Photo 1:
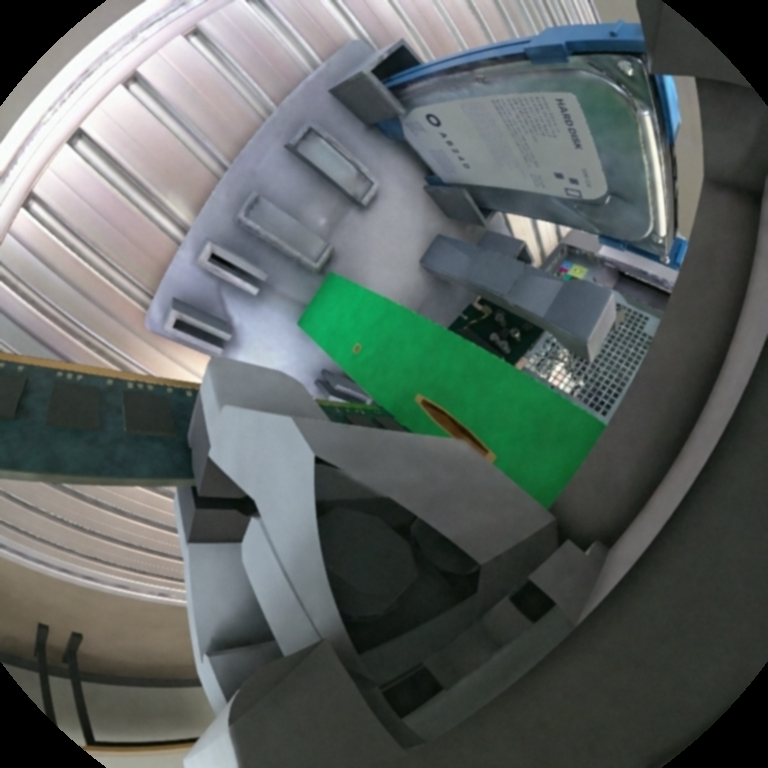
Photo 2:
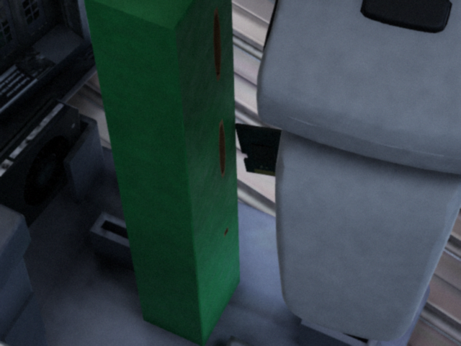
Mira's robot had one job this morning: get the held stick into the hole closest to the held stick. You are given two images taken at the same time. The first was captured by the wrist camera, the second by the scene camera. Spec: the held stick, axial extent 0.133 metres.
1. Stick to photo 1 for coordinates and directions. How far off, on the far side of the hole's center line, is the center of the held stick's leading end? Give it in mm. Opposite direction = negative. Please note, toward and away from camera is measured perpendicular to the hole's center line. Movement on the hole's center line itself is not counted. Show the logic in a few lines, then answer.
Photo 1: leading end at (409, 431), hole at (451, 425)
Photo 2: leading end at (241, 147), hole at (222, 149)
Let g be the gap along the axis, d the offset away from photo 1's camera, and s the offset downward in photo 1
s ≈ 7.0 mm
In photo 1 it looks 12.4 mm out along the axis: 0.52 g + 0.86 d - 0.05 s = 12.4
In photo 2 it looks 6.8 mm out along the axis: 0.96 g + 0.27 d + 0.07 s = 6.8
Solving: g = 2.9 mm, d = 13.1 mm
Answer: 13.1

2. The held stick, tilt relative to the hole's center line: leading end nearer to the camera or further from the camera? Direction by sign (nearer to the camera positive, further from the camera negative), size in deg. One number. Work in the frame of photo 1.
-6

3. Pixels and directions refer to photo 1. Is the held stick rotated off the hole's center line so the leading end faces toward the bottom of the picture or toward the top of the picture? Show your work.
Leading end at (409, 431)
50 mm back along its center line: (288, 428)
If it were straight, that would be at (287, 386)
The difference has a component of 37.3 px toward the bottom of the picture
At about 4.25 px/mm, that's 37.3 / 4.25 = 8.8 mm
Its back end leans asin(8.8 / 50) = 10° that way, so its leading end points toward the top of the picture
Answer: Up
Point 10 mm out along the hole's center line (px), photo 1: (436, 418)
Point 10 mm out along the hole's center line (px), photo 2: (245, 158)
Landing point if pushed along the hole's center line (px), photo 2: (234, 145)
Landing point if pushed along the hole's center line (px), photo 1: (414, 433)

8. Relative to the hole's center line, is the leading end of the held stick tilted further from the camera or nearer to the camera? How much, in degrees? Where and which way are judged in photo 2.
4° further

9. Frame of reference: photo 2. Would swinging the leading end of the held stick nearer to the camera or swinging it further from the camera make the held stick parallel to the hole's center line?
Nearer
